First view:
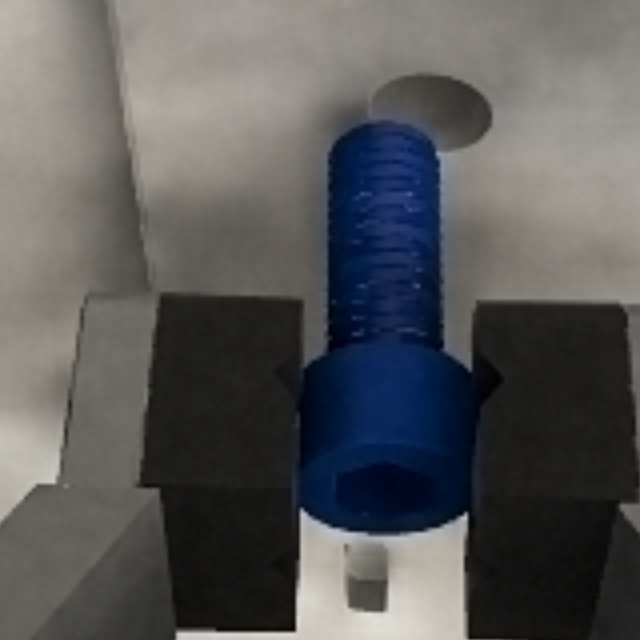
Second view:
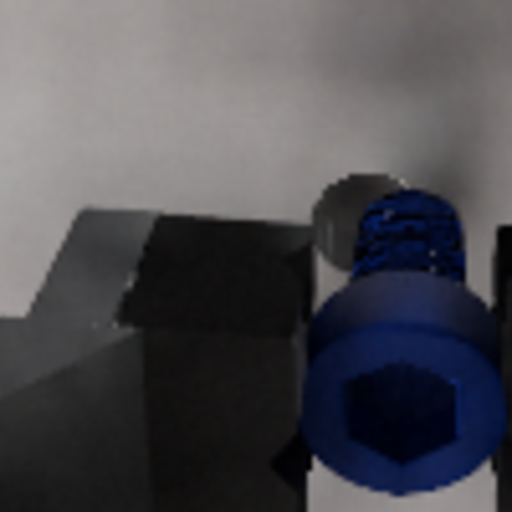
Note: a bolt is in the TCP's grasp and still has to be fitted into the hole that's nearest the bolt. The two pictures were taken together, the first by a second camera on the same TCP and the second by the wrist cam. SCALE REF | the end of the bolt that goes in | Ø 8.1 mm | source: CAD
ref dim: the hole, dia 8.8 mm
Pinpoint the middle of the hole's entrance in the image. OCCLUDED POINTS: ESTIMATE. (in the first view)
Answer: [429, 115]
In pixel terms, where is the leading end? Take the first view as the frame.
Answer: [384, 156]
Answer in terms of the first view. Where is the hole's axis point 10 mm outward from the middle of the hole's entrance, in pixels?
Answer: [416, 224]
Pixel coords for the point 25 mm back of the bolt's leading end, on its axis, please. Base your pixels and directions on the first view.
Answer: [385, 450]
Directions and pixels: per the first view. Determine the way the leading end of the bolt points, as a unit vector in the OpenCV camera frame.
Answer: [0.05, -0.84, 0.54]
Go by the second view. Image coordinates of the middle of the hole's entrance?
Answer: [368, 225]
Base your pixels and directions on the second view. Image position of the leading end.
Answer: [410, 233]
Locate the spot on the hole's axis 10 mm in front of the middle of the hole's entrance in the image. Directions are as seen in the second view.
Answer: [377, 274]
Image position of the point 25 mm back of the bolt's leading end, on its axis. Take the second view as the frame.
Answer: [403, 387]
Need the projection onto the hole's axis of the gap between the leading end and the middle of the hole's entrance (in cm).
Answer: 0.36 cm
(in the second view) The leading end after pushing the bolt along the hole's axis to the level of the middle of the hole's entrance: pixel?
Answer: [406, 216]
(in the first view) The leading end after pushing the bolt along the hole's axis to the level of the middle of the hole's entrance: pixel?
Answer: [389, 118]
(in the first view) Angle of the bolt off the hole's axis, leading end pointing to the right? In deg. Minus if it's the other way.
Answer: -6
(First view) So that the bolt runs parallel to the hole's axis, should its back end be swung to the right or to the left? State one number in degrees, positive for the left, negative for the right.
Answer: 6
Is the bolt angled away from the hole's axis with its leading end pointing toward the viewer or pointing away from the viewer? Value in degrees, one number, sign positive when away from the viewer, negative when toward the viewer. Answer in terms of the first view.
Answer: 1
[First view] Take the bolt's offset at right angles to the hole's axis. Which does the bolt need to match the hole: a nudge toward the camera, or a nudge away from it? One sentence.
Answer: It needs a nudge toward the camera.
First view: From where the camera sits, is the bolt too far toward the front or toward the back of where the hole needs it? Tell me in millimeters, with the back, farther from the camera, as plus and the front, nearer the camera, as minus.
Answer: +0.8 mm
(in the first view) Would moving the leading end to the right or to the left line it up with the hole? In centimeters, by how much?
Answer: Right, 0.29 cm
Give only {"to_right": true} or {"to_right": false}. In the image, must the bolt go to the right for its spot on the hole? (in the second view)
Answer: {"to_right": false}
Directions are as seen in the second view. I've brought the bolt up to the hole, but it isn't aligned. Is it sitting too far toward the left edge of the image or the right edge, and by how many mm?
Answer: The right edge, 3.1 mm
